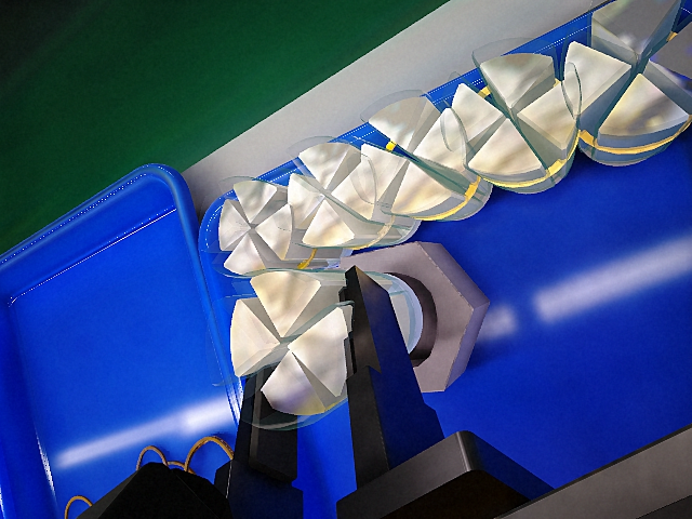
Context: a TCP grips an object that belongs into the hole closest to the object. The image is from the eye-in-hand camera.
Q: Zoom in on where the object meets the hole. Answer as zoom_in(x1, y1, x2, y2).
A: zoom_in(170, 100, 490, 420)
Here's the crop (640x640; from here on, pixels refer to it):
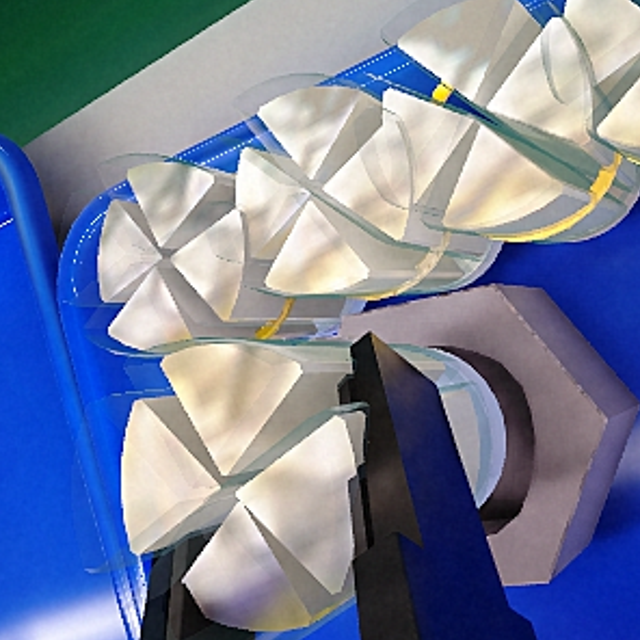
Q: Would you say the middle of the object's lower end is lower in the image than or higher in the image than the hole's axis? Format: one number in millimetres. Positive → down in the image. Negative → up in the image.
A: -2.4
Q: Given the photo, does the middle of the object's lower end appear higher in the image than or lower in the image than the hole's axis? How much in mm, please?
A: Higher, 2.4 mm
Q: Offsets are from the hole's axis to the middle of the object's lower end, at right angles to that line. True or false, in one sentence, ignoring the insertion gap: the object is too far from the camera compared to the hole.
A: False, it is not too far from the camera.
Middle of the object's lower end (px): [420, 436]
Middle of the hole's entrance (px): [439, 443]
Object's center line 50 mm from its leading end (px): [298, 471]
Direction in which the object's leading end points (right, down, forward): [0.44, 0.00, 0.90]
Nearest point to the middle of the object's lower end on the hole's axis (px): [415, 451]
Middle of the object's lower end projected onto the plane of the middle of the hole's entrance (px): [444, 429]
